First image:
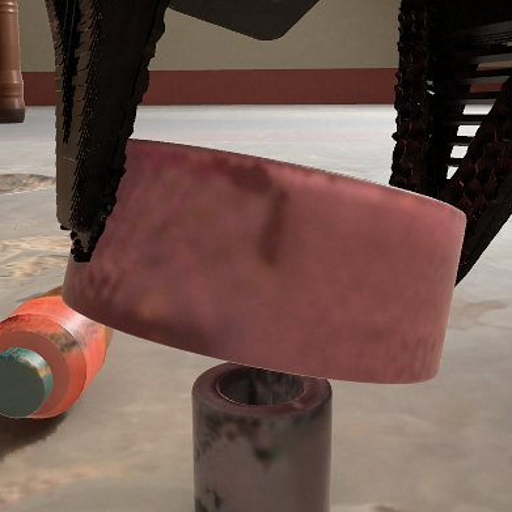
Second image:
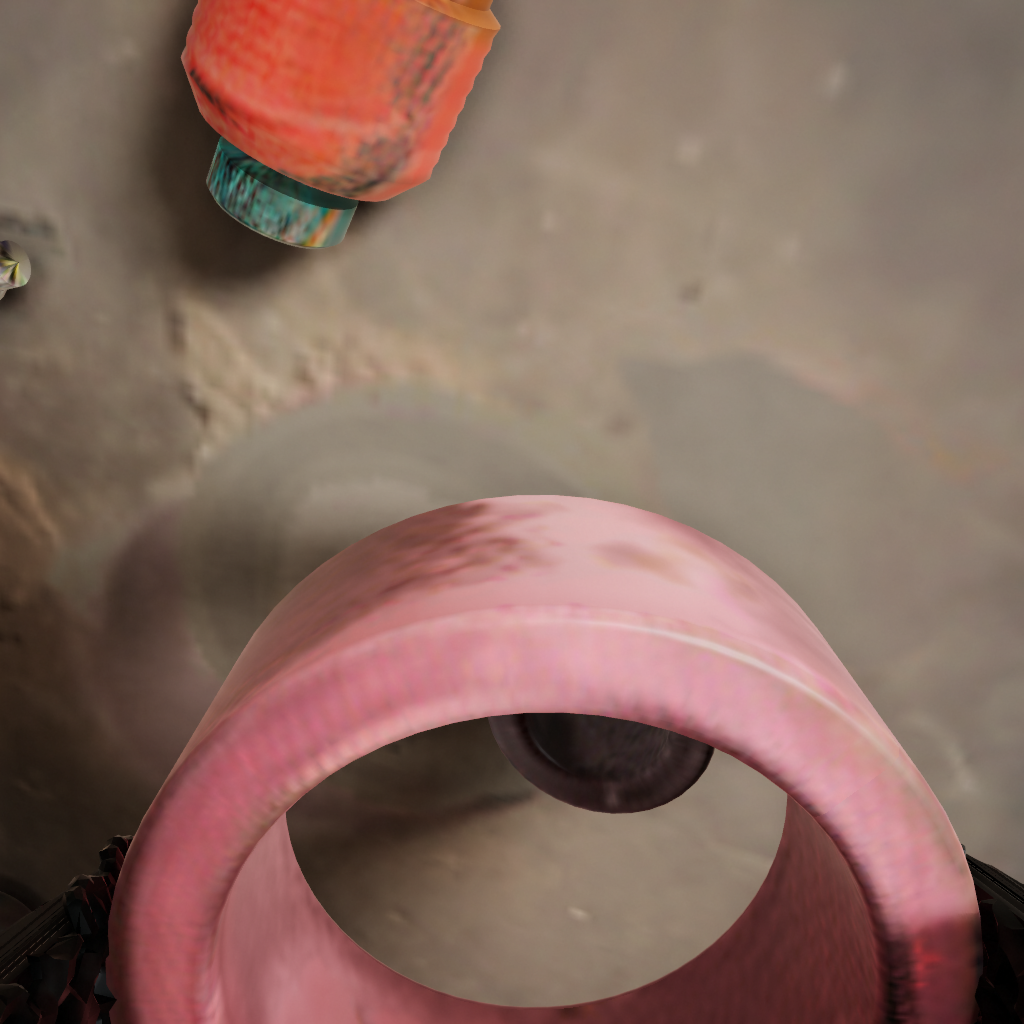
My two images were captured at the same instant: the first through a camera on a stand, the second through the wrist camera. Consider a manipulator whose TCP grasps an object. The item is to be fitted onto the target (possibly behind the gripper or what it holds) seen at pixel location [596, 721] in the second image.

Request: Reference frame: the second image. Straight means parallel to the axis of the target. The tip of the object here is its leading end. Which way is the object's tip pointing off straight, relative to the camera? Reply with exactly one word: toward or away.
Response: away
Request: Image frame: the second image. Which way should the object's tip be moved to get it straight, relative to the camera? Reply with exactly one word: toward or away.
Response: toward
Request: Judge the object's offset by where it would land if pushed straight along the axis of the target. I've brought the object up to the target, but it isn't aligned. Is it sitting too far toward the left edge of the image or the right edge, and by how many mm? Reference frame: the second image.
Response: The left edge, 3.2 mm
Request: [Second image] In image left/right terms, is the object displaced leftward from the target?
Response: Yes
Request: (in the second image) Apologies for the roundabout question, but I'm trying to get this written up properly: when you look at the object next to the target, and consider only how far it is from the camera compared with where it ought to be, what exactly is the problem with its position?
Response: It's too far from the camera
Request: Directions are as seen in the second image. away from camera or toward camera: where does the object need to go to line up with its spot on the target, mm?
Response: toward camera, 3.5 mm
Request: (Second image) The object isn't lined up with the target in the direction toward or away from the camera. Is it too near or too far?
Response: Too far
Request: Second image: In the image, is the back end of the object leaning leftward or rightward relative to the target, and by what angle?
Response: Rightward, 14°
